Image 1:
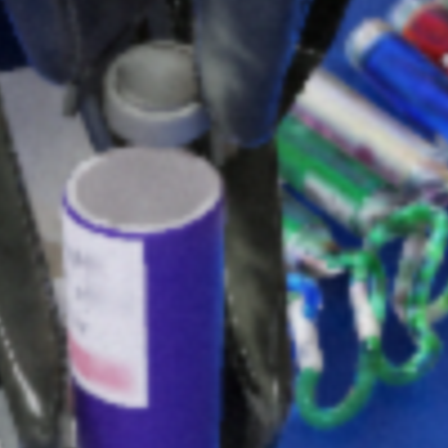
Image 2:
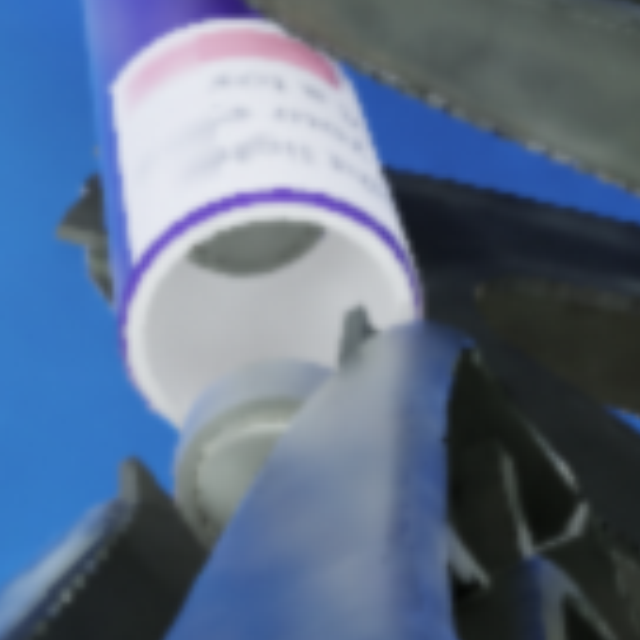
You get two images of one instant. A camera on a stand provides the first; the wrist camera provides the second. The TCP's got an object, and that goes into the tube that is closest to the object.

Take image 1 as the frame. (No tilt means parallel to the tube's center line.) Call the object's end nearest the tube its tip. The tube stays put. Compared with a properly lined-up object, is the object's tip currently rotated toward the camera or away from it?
The tip is rotated 14° away from the camera.

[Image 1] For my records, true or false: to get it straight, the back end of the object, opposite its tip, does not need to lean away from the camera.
False

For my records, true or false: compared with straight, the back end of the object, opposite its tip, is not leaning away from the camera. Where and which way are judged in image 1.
True

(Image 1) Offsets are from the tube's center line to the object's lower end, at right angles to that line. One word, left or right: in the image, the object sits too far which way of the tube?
right

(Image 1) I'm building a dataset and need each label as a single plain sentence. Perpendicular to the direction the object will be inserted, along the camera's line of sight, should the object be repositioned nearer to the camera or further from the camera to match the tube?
It should be repositioned nearer to the camera.
